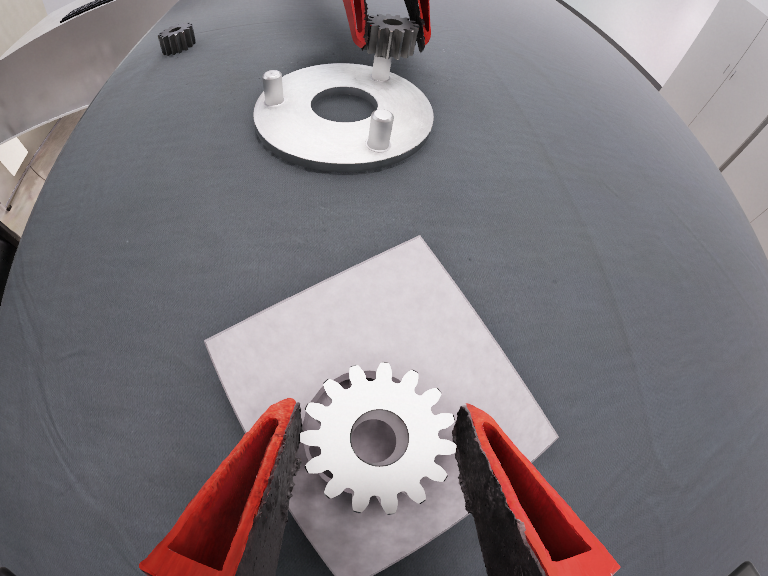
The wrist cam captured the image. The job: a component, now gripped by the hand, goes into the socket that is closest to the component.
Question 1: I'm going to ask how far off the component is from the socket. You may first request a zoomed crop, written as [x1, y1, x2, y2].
[300, 306, 570, 576]
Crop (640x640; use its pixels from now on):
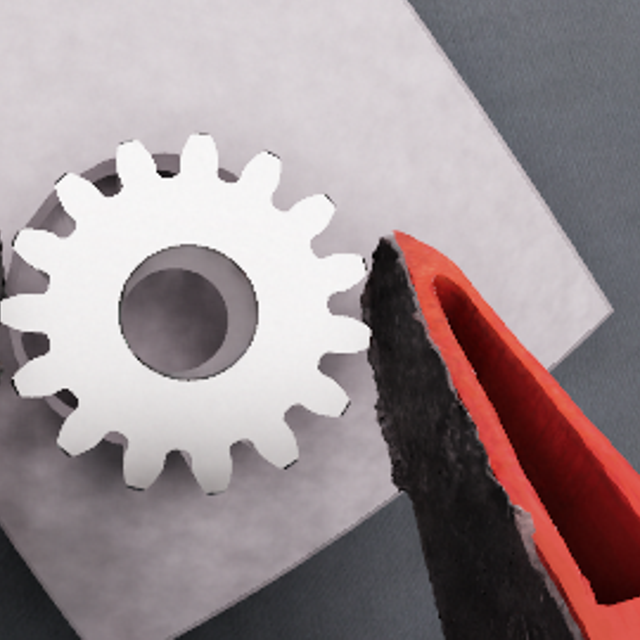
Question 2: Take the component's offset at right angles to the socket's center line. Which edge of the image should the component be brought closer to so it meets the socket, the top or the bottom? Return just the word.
top
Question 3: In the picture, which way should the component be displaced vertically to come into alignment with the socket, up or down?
Up
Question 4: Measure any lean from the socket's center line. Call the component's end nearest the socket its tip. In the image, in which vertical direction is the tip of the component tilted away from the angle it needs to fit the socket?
Down
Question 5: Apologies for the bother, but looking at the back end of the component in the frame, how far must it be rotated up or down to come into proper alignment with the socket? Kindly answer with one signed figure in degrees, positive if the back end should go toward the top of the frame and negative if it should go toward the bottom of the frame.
-3°
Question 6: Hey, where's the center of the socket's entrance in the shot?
[158, 300]
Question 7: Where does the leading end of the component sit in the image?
[174, 320]
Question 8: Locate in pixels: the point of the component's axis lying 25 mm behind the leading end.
[188, 312]
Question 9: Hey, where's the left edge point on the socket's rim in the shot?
[3, 293]
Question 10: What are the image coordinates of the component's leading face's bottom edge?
[174, 465]
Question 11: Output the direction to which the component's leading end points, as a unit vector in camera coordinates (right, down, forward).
[-0.09, 0.46, 0.88]
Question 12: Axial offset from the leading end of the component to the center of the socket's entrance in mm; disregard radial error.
Hard to tell from nearly end-on: about 1 to 15 mm. A look from the side would help.
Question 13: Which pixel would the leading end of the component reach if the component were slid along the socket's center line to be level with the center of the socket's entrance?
[171, 319]
